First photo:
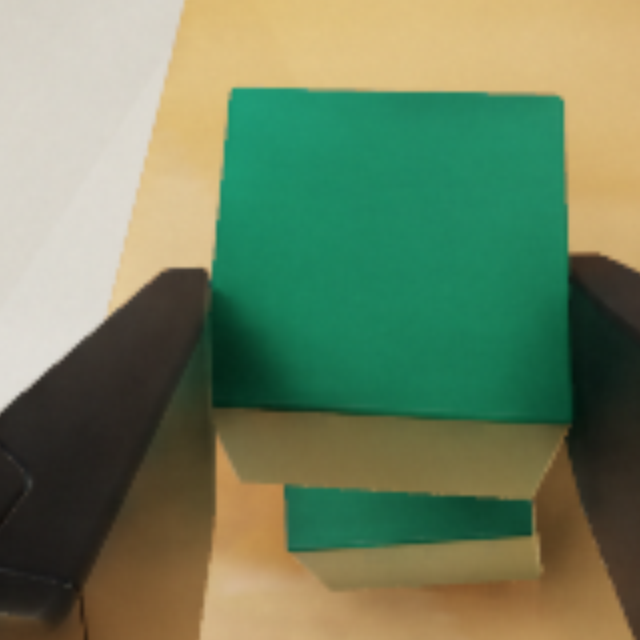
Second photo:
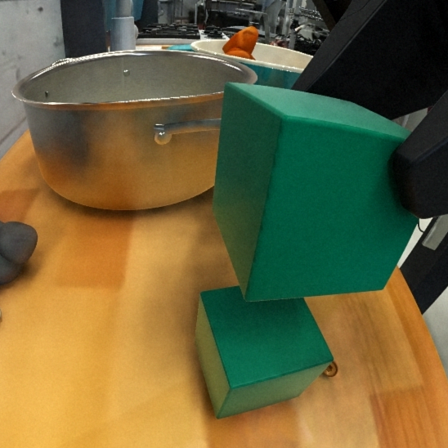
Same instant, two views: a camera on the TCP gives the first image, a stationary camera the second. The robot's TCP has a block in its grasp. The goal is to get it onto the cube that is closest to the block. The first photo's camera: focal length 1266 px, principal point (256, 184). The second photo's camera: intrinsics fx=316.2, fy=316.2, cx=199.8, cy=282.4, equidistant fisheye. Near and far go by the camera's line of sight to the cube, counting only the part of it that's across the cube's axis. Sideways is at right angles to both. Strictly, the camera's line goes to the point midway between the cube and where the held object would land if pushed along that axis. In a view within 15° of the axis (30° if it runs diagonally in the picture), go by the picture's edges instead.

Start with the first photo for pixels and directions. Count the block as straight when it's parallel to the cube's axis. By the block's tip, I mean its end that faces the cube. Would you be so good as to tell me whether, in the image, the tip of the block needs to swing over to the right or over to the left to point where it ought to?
It needs to swing 7° over to the right.
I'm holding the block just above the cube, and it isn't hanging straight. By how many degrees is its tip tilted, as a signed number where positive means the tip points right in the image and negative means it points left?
-7°
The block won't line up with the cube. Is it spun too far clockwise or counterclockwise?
It's spun 6° too far clockwise.
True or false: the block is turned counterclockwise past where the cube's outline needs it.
False
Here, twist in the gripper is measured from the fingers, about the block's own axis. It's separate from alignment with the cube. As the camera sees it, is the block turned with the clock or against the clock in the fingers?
with
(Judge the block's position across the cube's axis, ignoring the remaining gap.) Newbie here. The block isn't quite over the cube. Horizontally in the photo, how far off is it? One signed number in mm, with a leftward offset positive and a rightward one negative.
-2.1 mm
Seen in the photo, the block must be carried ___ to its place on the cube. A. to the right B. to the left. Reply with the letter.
B
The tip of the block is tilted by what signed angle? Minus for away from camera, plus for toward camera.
-4°
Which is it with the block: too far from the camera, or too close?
Too close to the camera, 1.0 mm.
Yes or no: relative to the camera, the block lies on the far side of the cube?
No
